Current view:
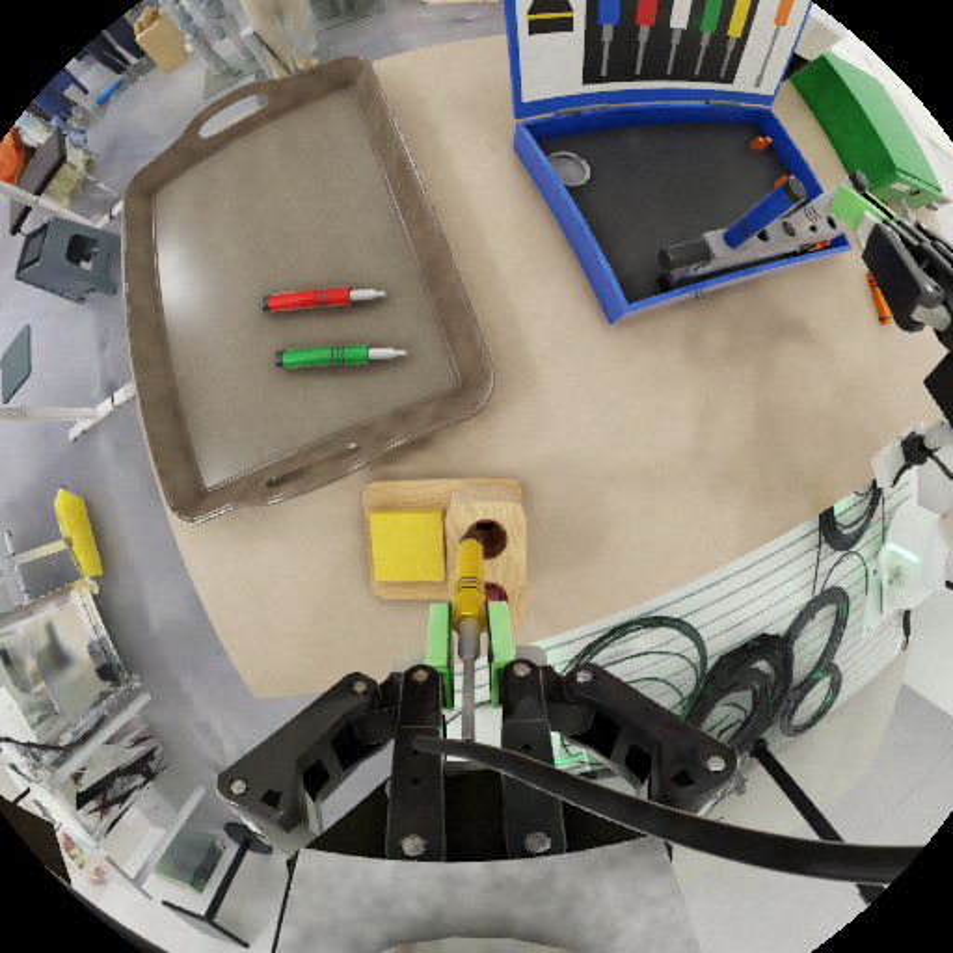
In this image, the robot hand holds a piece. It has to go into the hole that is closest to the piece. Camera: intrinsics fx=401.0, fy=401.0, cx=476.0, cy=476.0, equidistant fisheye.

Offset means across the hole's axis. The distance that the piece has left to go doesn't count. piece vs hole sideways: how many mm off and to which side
9.1 mm, left
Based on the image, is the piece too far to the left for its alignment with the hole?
Yes
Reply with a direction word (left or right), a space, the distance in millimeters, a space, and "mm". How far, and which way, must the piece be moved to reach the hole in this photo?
right 9.1 mm
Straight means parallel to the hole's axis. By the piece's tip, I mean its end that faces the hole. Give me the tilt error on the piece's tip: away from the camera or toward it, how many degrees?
Toward the camera, 9°
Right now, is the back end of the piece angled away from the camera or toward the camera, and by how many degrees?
Away from the camera, 9 degrees
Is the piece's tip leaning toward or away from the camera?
It's leaning toward the camera.
